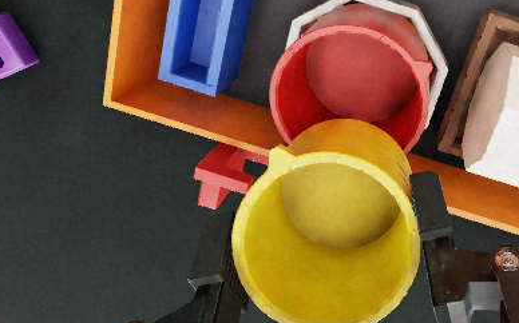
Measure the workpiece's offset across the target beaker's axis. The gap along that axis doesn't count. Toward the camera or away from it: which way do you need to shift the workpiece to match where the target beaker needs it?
Toward

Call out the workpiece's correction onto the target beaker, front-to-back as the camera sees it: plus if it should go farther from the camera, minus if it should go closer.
-27 mm

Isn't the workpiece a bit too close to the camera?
No

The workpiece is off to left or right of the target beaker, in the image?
Right

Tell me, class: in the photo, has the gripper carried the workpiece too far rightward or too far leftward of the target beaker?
It has carried it too far rightward.

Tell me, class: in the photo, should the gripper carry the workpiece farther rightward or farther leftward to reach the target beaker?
It should carry it farther leftward.

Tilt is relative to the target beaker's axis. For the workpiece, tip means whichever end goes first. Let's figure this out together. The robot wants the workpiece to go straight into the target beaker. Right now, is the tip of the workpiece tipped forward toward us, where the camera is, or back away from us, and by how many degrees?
Back away from us, 14 degrees.

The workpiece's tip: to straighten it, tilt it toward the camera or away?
Toward, by 14°.
